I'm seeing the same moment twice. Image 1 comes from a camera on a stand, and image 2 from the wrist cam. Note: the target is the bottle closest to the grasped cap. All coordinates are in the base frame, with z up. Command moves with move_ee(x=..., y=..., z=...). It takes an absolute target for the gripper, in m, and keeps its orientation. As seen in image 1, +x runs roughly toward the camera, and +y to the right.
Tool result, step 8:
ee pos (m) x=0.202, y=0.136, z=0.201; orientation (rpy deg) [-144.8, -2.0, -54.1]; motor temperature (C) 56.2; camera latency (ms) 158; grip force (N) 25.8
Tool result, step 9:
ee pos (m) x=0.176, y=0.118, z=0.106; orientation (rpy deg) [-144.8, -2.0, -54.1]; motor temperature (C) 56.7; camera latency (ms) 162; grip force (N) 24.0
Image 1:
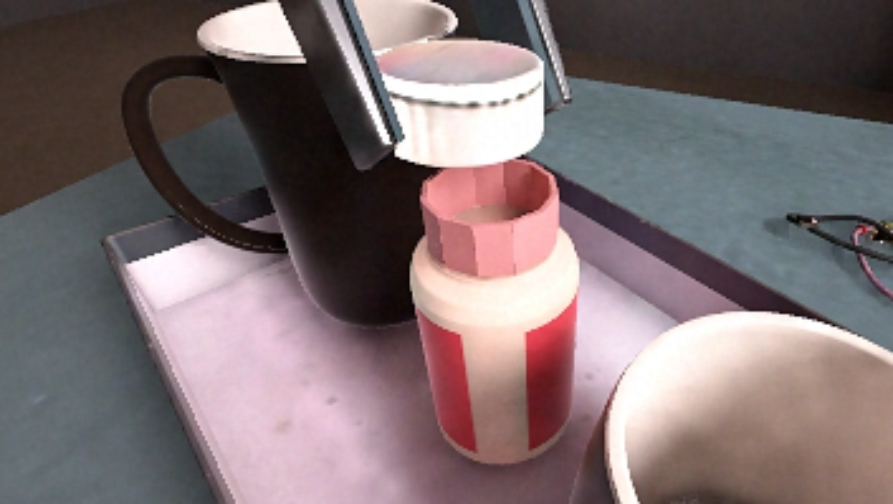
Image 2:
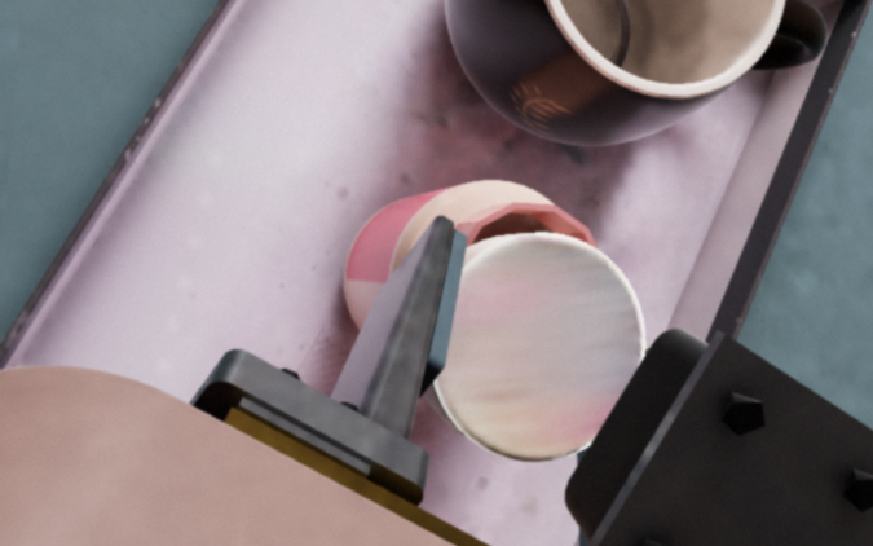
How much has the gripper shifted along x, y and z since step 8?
x=-0.026, y=-0.018, z=-0.095

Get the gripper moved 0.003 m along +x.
move_ee(x=0.179, y=0.118, z=0.106)
